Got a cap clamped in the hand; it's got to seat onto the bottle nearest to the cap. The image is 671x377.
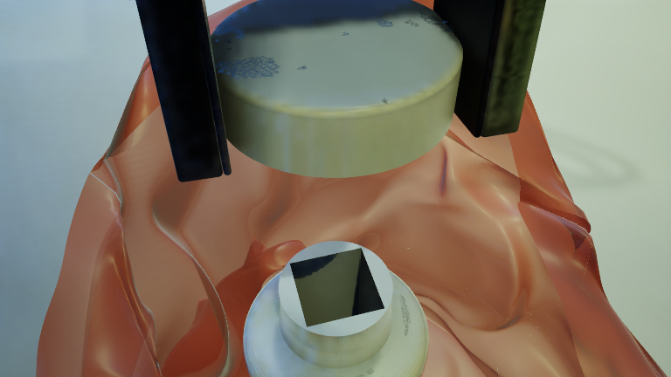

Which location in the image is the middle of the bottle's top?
(335, 285)

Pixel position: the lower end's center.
(334, 99)

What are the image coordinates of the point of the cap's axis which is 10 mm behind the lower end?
(334, 45)

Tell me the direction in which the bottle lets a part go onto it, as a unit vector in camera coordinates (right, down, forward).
[0.00, 0.71, 0.71]

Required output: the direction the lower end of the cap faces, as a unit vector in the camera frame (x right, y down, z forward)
[0.00, 0.73, 0.68]

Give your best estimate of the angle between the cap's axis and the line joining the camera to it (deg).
56

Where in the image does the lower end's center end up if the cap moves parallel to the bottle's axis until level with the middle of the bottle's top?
(336, 321)

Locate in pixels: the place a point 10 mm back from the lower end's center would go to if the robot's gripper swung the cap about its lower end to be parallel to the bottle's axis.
(334, 46)

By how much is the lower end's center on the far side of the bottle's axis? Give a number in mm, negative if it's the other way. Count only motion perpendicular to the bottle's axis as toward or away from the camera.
-11.2

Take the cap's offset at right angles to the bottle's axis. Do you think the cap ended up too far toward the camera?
Yes

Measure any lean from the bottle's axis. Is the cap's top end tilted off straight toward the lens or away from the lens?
Away from the lens, 2 degrees.

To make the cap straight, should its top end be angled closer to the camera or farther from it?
It should be angled closer to the camera.

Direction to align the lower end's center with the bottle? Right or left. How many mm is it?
0.1 mm left

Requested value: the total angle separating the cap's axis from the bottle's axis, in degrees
2
